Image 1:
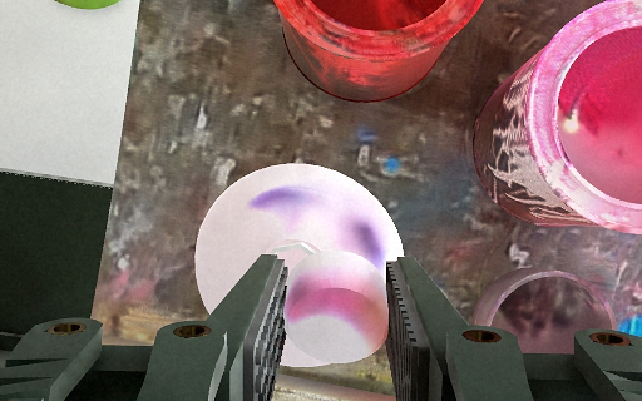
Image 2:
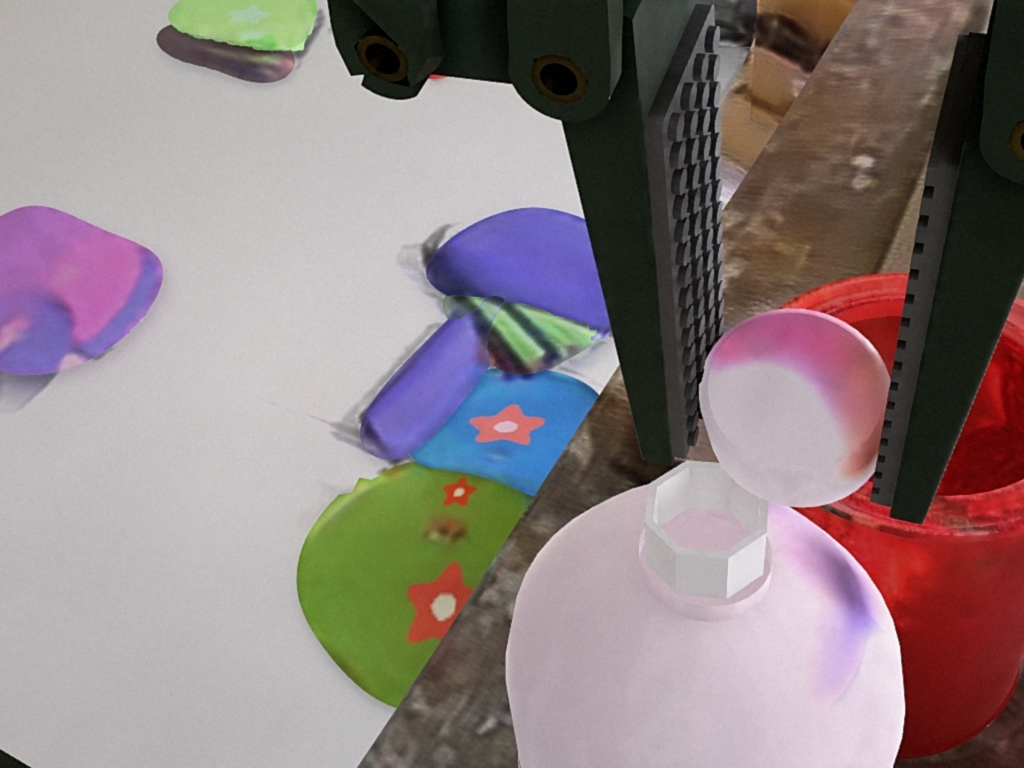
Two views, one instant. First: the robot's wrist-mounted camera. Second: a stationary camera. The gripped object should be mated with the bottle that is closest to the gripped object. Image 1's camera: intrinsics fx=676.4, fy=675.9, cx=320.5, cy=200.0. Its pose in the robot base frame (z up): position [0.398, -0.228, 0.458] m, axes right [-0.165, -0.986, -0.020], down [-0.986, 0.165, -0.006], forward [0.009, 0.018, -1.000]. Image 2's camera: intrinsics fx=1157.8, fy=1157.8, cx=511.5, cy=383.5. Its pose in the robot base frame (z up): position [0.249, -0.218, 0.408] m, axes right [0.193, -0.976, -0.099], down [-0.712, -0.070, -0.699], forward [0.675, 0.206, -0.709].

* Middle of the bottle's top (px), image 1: (292, 279)
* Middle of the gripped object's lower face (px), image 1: (336, 291)
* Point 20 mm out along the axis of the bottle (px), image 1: (288, 286)
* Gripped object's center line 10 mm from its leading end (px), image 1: (336, 313)
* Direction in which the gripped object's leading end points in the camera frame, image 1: [0.03, -0.44, 0.90]
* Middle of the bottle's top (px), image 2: (706, 507)
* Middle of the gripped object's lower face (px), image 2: (795, 422)
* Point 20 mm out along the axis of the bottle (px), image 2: (709, 431)
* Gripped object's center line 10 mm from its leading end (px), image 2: (793, 403)
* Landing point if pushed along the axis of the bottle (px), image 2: (784, 527)
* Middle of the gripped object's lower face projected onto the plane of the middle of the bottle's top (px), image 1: (336, 280)

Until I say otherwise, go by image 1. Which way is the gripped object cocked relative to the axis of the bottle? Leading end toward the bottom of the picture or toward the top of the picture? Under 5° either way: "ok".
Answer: Up

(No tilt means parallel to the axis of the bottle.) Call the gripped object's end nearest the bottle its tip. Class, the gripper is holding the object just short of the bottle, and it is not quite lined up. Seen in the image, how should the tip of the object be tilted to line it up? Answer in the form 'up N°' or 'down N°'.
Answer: down 27°

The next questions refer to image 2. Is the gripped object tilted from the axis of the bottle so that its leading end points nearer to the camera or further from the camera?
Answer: Further

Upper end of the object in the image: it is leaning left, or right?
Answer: left
